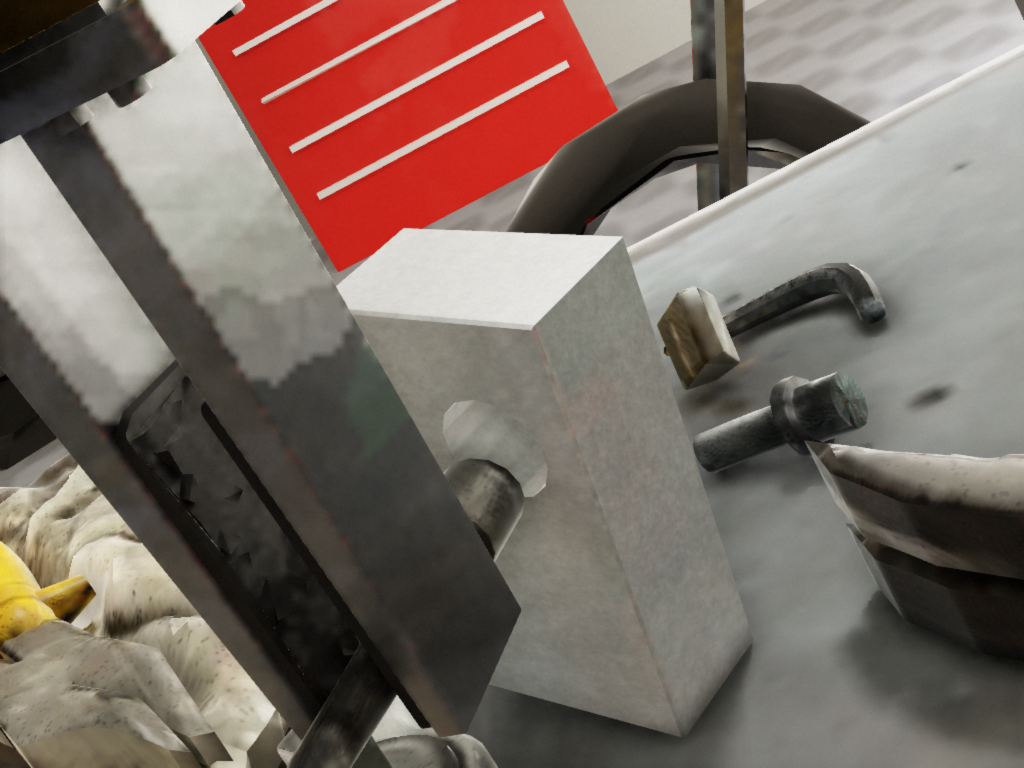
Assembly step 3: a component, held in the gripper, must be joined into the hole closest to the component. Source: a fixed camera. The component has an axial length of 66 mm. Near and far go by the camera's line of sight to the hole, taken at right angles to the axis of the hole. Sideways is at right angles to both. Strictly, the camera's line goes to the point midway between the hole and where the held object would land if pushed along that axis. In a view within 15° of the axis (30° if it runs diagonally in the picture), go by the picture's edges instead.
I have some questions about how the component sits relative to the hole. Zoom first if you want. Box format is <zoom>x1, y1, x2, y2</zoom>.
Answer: <zoom>400, 380, 620, 600</zoom>
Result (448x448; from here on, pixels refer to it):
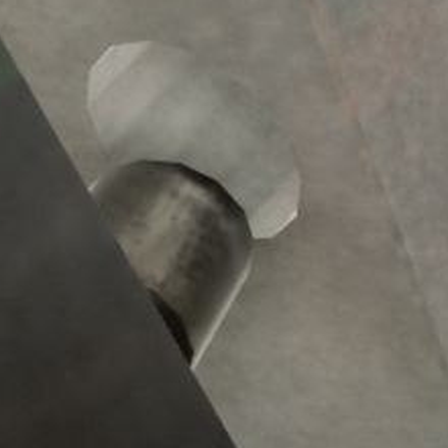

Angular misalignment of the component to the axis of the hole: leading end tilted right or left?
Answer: left

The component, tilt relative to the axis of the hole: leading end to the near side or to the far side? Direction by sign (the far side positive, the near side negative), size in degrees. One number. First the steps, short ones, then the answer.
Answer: If it were straight, the component would be seen about 57° from end-on
It's seen about 40° from end-on
Its back end leans 57 - 40 = 17° to the near side, so its leading end points to the far side
Final answer: +17

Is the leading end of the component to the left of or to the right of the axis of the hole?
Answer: right

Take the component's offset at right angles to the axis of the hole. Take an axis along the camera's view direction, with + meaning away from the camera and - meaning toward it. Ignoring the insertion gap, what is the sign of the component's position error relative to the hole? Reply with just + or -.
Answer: +

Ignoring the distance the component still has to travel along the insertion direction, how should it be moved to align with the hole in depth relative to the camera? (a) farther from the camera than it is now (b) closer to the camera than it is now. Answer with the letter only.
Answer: b

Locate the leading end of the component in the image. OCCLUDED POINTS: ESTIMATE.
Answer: x=166, y=232

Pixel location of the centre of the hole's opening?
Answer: x=191, y=141

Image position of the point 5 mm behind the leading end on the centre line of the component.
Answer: x=143, y=270

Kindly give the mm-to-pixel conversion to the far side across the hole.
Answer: 7.8

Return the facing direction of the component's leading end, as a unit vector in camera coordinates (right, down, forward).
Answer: [0.31, -0.50, 0.81]

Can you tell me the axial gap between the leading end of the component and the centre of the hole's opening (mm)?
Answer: 5.1

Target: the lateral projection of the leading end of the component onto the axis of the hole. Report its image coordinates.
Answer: x=151, y=184

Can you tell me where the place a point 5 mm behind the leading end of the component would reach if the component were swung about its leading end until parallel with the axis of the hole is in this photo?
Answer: x=126, y=275

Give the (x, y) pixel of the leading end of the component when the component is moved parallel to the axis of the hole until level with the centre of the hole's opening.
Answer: x=206, y=189
